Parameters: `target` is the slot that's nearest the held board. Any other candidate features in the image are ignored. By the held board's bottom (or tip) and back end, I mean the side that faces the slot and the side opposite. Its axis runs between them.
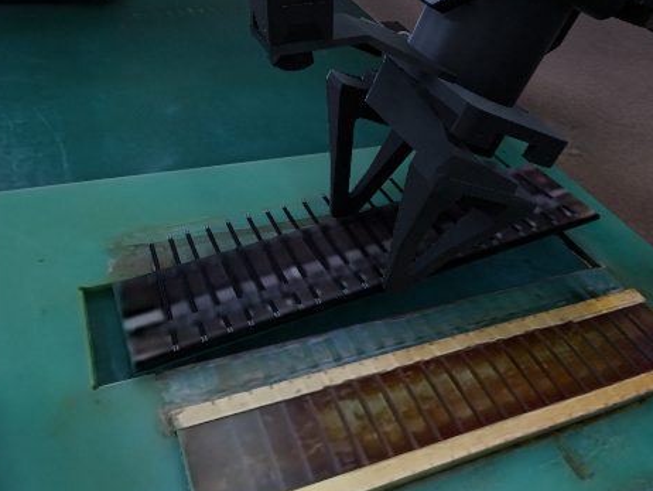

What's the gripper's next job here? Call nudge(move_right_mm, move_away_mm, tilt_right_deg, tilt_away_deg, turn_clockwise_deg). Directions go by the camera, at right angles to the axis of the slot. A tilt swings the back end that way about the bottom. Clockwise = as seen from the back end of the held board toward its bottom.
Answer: nudge(-0.7, 0.3, 7, 1, 2)
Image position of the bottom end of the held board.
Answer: (370, 251)
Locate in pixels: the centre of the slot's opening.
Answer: (364, 275)
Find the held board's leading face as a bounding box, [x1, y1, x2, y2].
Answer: [113, 166, 599, 377]
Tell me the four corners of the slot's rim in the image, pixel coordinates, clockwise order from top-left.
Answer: (81, 288), (535, 204), (599, 265), (95, 388)
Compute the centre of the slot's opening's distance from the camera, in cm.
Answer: 32.7 cm
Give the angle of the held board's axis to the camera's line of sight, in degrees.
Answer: 49.9°
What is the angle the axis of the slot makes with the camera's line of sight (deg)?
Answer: 48.4°
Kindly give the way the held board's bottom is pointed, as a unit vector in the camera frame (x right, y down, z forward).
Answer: [0.01, 0.71, 0.71]
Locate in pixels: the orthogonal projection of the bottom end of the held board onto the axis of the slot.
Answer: (369, 251)
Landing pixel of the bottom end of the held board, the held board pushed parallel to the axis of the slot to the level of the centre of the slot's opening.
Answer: (366, 276)
